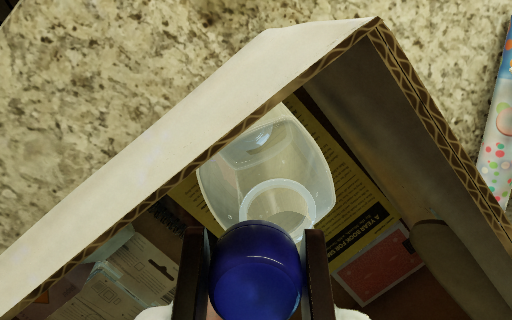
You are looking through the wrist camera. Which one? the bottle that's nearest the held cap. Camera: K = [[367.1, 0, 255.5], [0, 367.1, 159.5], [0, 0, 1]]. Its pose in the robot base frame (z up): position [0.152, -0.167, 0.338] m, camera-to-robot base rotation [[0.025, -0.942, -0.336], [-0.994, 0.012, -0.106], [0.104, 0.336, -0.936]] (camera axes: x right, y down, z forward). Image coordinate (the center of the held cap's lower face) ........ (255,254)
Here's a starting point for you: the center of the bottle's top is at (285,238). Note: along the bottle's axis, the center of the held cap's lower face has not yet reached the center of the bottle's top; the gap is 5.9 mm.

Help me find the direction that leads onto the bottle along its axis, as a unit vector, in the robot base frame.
[0.00, 0.00, -1.00]

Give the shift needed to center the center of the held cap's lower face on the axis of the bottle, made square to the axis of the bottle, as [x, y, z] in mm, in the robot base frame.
[2.7, -12.0, 0.0]

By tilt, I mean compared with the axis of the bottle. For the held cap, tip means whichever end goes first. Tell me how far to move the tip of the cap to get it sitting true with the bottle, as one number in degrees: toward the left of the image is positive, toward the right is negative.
6°

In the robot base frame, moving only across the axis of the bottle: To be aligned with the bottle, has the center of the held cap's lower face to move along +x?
Yes

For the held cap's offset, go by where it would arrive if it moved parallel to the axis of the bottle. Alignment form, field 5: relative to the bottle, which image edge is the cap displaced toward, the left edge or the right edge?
Left edge

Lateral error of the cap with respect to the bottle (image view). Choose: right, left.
Left

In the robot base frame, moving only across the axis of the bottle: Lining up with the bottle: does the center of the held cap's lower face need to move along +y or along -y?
-y

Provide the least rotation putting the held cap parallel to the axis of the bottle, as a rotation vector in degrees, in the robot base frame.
[6, 1, 0]

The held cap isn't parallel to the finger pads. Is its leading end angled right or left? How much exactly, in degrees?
0°

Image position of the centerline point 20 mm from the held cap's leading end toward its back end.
(255,292)

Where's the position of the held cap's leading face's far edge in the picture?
(264,288)

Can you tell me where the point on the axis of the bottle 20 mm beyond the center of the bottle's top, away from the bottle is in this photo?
(296,271)

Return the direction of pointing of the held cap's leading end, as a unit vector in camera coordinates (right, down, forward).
[0.01, -0.35, 0.94]

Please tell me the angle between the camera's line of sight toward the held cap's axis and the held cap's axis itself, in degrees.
35°

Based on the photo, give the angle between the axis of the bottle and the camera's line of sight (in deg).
33°

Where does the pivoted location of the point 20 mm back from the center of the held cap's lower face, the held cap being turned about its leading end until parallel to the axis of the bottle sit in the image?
(262,291)
